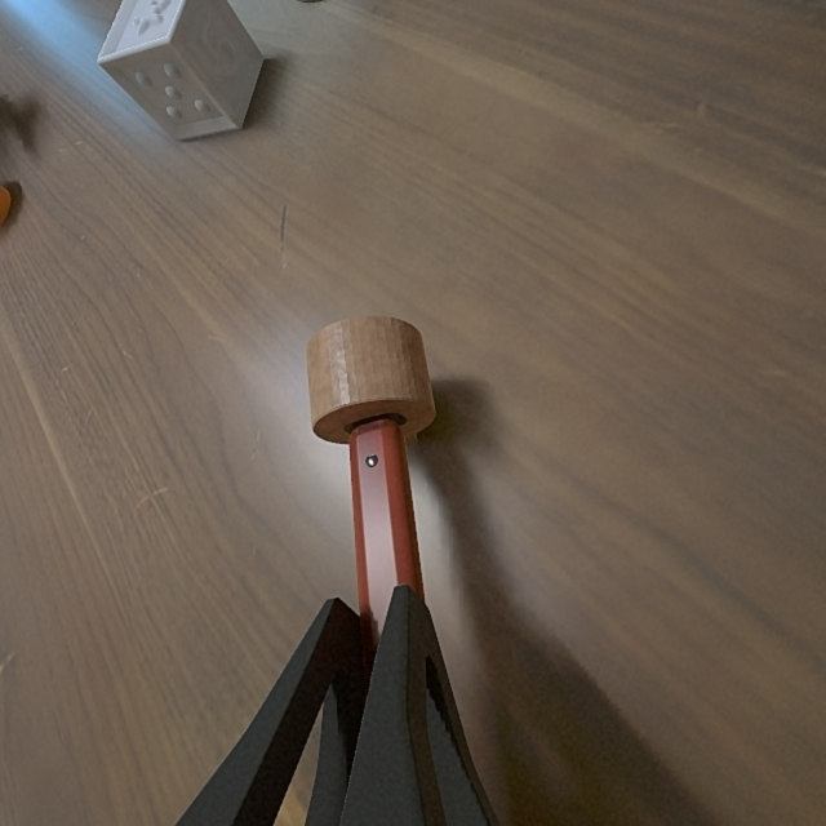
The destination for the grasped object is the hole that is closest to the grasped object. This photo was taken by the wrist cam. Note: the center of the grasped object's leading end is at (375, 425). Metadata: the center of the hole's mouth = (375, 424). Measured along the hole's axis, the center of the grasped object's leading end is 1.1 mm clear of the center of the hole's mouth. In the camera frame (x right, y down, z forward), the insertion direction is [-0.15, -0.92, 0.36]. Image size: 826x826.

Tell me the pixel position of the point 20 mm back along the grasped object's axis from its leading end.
(381, 485)
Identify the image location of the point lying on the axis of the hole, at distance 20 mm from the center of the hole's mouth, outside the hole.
(383, 485)
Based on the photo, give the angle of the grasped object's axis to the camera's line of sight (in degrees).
63.5
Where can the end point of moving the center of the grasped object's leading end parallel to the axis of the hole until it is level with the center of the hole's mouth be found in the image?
(375, 422)
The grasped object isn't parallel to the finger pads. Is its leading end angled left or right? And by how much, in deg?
0.2 degrees right
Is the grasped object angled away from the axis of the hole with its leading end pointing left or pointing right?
Right
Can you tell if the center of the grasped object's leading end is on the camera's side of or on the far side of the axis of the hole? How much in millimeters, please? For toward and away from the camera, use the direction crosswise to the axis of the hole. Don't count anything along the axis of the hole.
2 mm to the camera's side
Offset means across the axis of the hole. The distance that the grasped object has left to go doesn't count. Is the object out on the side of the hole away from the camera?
No
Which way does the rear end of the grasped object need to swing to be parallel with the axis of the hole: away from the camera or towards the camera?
Away
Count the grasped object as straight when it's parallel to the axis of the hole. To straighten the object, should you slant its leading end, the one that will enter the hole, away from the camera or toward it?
toward
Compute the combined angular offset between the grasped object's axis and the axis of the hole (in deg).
6.6
